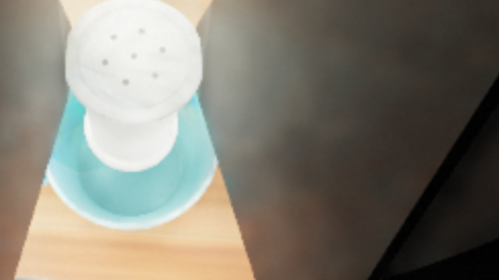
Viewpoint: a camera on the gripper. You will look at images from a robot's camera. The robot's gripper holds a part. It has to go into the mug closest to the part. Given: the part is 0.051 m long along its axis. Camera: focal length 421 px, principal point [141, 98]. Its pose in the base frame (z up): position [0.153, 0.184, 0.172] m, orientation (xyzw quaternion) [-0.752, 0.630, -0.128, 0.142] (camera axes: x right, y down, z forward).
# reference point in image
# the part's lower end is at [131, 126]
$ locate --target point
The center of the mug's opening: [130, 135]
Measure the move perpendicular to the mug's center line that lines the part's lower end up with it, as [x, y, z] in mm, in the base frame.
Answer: [-2.4, -0.2, 0.0]
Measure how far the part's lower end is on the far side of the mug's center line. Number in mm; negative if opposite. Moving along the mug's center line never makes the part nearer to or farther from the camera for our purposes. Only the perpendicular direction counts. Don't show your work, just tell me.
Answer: +2
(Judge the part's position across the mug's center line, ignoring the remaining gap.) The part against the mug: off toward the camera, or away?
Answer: away
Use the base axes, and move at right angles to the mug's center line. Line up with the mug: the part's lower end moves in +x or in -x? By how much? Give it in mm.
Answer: -x, 2 mm
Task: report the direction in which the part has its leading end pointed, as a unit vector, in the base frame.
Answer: [0.01, 0.02, -1.00]
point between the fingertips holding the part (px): [128, 43]
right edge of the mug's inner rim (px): [214, 132]
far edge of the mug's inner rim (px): [128, 59]
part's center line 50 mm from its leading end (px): [134, 56]
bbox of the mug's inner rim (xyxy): [45, 59, 214, 223]
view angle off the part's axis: 17°
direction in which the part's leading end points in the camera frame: [-0.03, 0.36, 0.93]
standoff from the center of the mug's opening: 2 mm
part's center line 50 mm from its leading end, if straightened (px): [129, 53]
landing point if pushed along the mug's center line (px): [131, 128]
